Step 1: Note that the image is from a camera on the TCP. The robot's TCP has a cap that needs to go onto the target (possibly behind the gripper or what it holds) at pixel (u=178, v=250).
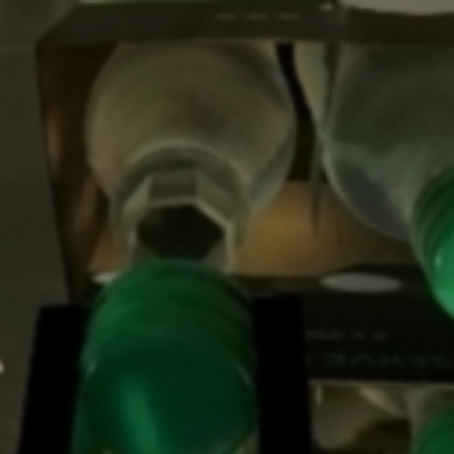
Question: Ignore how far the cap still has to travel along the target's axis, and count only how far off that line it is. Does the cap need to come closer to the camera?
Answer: Yes.
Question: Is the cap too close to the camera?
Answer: No.
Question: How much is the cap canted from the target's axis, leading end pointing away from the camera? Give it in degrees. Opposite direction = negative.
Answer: -4
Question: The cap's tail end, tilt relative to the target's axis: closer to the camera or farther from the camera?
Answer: farther
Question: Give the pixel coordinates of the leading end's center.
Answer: (174, 333)
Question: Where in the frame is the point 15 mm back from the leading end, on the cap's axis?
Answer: (171, 395)
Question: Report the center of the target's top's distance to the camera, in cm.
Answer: 16.2 cm
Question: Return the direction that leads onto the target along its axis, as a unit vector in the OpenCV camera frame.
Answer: [0.08, -0.55, 0.83]
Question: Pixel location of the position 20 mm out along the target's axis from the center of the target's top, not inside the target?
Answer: (173, 306)
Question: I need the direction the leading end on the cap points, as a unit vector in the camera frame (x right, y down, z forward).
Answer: [0.07, -0.61, 0.79]
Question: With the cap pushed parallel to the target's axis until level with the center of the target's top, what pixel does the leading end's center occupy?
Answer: (180, 259)
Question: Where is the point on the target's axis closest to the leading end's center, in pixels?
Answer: (172, 322)
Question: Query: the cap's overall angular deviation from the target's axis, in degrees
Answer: 4 degrees
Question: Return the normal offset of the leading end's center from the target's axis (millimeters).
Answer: 2 mm
